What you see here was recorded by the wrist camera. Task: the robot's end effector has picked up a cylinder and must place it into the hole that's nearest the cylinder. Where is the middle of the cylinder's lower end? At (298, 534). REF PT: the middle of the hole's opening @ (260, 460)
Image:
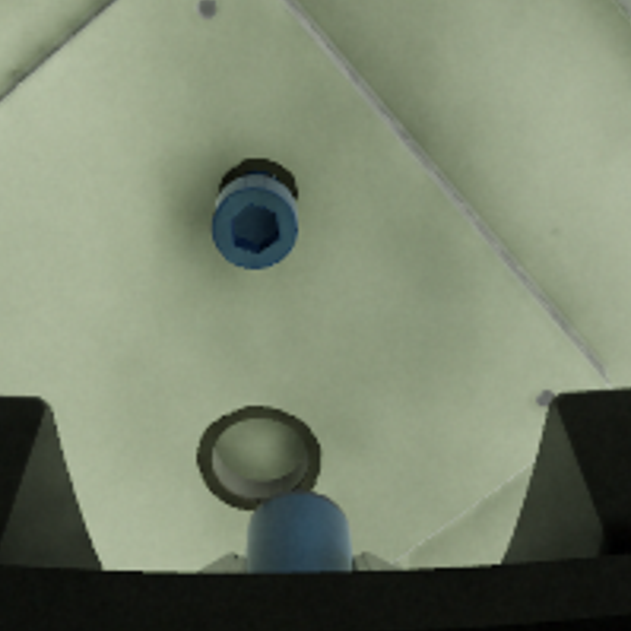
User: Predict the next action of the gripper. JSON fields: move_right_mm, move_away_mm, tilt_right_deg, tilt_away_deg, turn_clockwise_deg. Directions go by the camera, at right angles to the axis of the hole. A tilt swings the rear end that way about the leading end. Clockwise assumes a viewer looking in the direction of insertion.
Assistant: {"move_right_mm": -6.6, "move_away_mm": -0.2, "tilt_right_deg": 0, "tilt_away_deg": 5, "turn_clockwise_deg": 0}
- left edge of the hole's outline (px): (211, 459)
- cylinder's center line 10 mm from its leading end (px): (299, 563)
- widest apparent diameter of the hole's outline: 97 px
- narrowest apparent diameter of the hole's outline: 83 px
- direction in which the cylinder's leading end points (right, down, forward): [-0.01, -0.02, 1.00]
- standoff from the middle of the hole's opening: 24 mm
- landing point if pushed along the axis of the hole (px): (297, 462)
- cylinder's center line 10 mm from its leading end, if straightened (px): (299, 568)
